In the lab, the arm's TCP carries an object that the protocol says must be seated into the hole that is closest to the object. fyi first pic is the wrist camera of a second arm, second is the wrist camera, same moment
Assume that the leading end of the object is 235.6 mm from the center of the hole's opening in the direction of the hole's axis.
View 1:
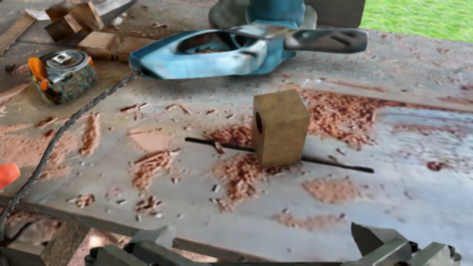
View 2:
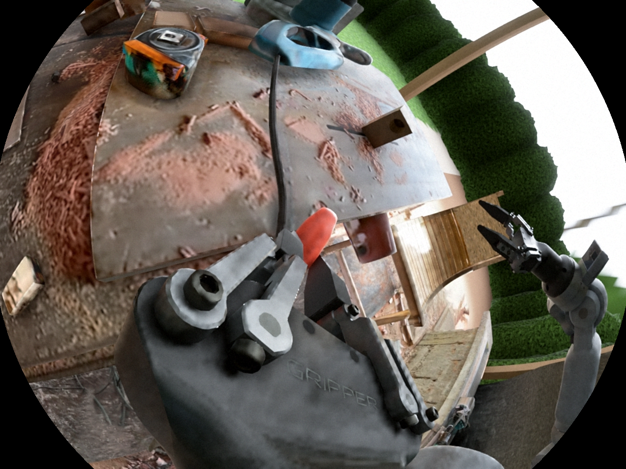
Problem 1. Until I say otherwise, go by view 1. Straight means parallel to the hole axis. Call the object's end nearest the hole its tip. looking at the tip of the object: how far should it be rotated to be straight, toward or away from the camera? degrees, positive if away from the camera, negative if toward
+6°

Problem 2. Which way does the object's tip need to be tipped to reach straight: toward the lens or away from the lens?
Away from the lens, by 6°.

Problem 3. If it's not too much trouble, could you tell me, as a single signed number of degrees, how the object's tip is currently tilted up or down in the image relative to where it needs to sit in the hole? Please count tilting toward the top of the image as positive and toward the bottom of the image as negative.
+14°

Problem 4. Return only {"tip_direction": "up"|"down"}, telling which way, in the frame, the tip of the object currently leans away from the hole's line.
{"tip_direction": "up"}
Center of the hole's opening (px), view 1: (258, 123)
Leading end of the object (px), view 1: (15, 169)
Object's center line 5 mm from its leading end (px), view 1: (10, 172)
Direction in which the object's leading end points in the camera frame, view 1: [0.90, -0.42, 0.06]
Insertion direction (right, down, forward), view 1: [0.97, -0.19, 0.17]
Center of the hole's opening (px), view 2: (396, 126)
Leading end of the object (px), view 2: (328, 214)
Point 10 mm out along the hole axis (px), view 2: (395, 127)
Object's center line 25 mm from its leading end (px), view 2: (308, 241)
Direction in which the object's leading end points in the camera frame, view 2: [0.57, -0.75, 0.35]
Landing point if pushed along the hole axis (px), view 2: (396, 126)
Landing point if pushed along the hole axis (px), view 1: (258, 123)

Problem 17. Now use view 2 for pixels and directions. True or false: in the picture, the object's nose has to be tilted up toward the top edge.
False

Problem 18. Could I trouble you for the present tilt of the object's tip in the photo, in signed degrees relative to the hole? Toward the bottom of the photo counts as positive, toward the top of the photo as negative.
-14°
